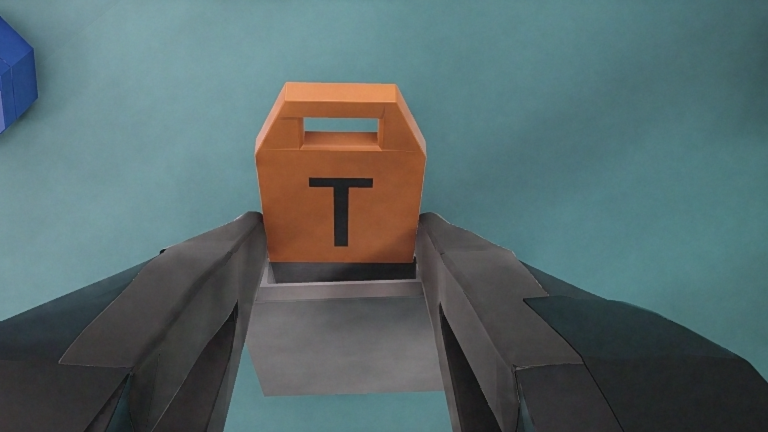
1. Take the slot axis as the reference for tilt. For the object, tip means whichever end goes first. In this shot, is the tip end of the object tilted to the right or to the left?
It's tilted to the left.
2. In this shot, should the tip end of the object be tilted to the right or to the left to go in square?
It should be tilted to the right.
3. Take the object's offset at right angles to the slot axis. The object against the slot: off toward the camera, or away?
away
